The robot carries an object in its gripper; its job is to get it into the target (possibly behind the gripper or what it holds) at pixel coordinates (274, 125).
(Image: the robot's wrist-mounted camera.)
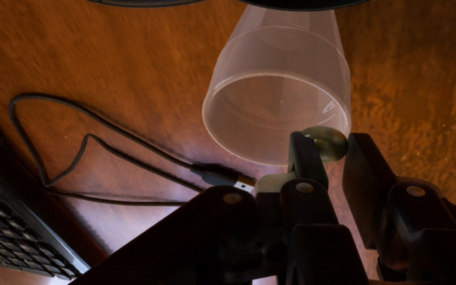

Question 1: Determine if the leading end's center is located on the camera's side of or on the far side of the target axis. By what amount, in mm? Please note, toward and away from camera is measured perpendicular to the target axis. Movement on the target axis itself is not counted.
0.2 mm to the camera's side
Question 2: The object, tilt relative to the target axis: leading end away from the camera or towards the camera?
Towards
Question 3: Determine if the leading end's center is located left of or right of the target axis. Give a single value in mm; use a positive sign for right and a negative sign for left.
16.3
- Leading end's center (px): [322, 136]
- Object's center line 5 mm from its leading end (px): [321, 149]
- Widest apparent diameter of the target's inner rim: 138 px
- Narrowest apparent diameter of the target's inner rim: 87 px
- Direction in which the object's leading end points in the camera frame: [0.18, -0.86, 0.48]
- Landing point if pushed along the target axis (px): [323, 130]
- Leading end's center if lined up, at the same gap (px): [274, 131]
